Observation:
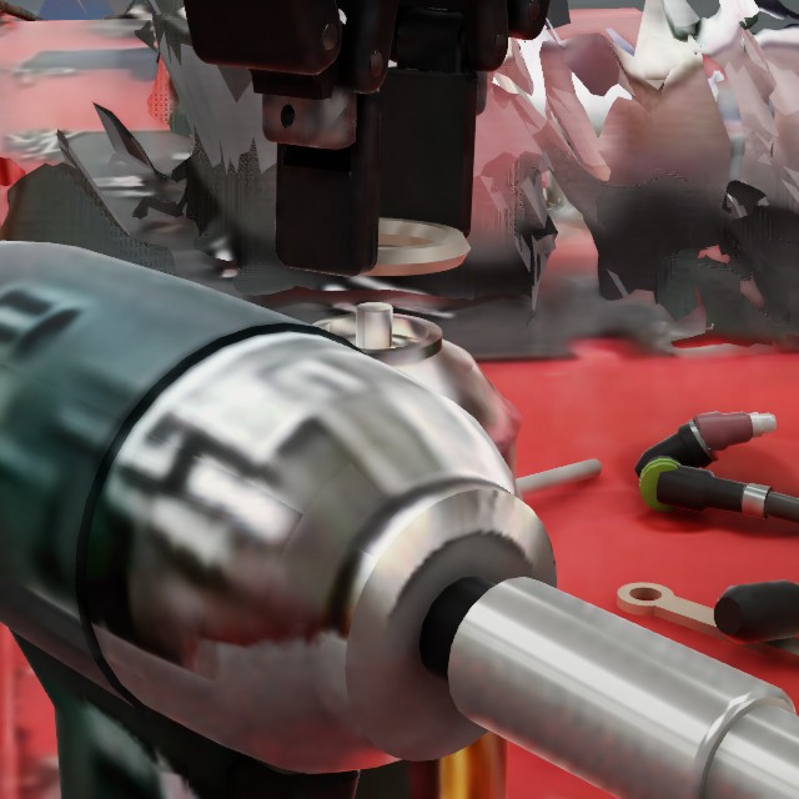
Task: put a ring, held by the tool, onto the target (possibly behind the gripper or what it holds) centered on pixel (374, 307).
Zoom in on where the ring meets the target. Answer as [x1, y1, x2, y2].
[170, 110, 490, 430]
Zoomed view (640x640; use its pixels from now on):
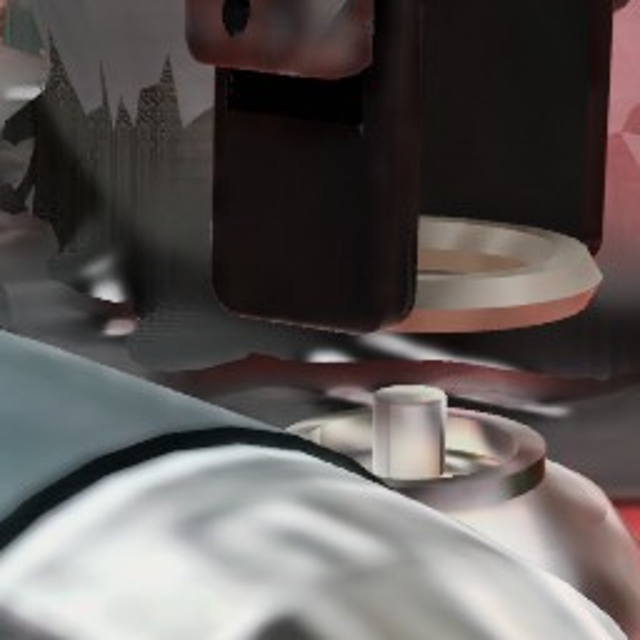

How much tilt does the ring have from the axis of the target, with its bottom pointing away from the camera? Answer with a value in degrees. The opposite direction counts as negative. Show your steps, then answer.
If it were straight, the ring would be seen about 75° from end-on
It's seen about 79° from end-on
Its top leans 79 - 75 = 4° away from the camera, so its bottom points towards the camera
=> -4

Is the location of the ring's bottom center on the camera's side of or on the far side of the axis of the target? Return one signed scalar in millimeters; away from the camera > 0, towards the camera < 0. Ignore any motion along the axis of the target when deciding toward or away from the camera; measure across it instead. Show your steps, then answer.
Bottom at (411, 297), target at (409, 395)
Gap along the axis ≈ 11.1 mm
Pushed straight on, it lands at (410, 394)
Its miss has a component of 1.1 px away from the camera
Scale that way ≈ 2.63 px/mm
Offset = 1.1 / 2.63 = 0.4 mm
=> +0.4

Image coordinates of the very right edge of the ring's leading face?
(594, 300)

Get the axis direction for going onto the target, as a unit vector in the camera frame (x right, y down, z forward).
[-0.01, 0.94, 0.33]
